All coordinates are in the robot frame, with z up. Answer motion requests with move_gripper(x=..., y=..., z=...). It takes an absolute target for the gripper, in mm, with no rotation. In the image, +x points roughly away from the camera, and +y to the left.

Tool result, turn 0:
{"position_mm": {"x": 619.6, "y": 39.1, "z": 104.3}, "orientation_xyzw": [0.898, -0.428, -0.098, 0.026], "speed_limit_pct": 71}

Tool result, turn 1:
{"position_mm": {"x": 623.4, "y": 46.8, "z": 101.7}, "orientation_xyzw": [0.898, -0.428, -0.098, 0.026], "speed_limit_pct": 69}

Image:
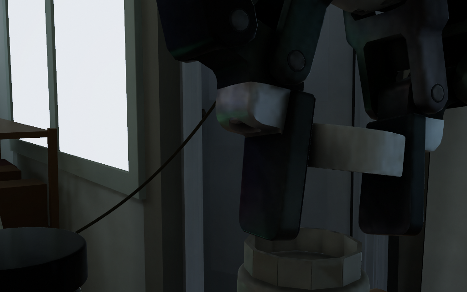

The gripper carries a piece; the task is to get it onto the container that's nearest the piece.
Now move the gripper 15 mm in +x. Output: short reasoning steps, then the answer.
Now at {"x": 623.4, "y": 46.8, "z": 101.7}
Move by {"x": 15.0, "y": 0.0, "z": 0.0}
x: 623.4 + 15.0 = 638.4
y: 46.8 + 0.0 = 46.8
z: 101.7 + 0.0 = 101.7
So: move_gripper(x=638.4, y=46.8, z=101.7)
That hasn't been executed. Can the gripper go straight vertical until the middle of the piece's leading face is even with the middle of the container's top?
move_gripper(x=623.4, y=46.8, z=79.0)
